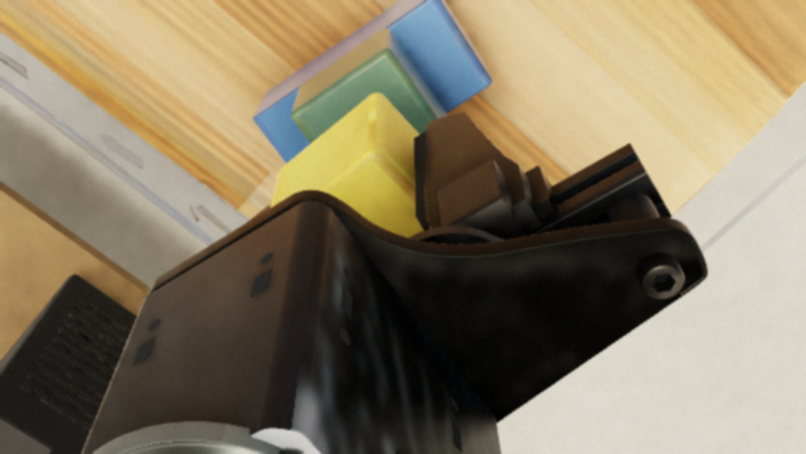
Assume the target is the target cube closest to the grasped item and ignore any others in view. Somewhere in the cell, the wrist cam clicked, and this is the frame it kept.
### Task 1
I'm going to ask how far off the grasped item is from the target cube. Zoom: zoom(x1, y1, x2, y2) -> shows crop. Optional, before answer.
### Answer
zoom(160, 0, 540, 380)
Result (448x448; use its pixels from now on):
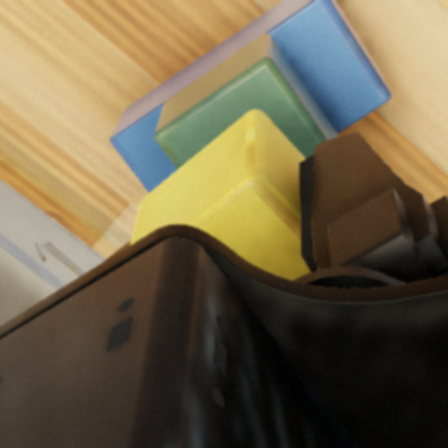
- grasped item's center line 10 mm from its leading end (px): [250, 237]
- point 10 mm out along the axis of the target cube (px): [252, 171]

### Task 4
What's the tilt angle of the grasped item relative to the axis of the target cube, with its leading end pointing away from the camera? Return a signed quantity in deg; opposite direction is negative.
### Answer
-8
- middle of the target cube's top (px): [252, 157]
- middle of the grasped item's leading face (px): [250, 211]

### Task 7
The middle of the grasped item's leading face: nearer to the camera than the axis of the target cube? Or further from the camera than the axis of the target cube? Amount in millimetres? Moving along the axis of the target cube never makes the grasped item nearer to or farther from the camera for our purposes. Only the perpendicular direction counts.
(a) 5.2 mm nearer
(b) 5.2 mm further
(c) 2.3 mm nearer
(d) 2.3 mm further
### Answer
d

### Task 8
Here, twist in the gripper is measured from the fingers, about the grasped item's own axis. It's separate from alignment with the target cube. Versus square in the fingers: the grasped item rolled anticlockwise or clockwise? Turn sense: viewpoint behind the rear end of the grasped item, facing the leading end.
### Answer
anticlockwise

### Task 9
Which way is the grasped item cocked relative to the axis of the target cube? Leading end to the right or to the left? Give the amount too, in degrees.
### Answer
0°

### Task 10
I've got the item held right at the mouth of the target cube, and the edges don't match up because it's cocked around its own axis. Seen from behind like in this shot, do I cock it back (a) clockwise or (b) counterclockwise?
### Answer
a

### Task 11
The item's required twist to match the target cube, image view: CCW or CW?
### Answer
CW
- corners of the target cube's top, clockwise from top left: [150, 136], [268, 55], [351, 176], [237, 251]
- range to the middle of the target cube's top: 22.4 cm
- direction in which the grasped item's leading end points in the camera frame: [-0.02, -0.50, 0.87]
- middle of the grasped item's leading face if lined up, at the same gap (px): [251, 199]
